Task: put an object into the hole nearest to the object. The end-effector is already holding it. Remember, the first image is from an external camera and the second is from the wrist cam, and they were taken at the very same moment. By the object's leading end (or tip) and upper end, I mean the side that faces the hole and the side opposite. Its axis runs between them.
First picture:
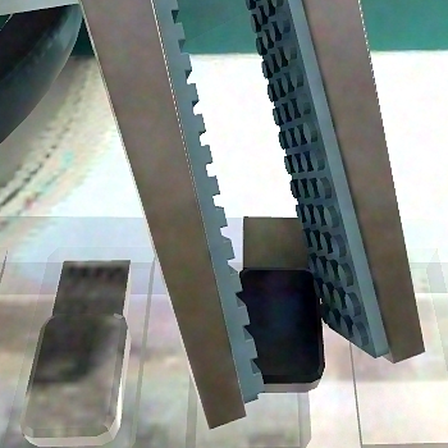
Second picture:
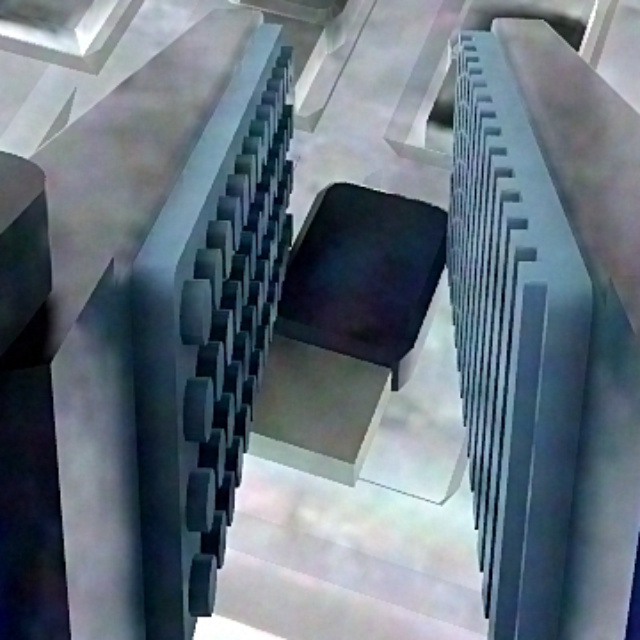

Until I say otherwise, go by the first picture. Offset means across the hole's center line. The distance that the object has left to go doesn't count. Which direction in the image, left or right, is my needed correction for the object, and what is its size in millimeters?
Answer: Left, 4 mm

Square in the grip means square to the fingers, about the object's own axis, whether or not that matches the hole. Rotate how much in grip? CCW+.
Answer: +17°

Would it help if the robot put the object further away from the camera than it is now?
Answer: No

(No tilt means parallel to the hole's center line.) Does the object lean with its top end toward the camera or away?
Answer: toward
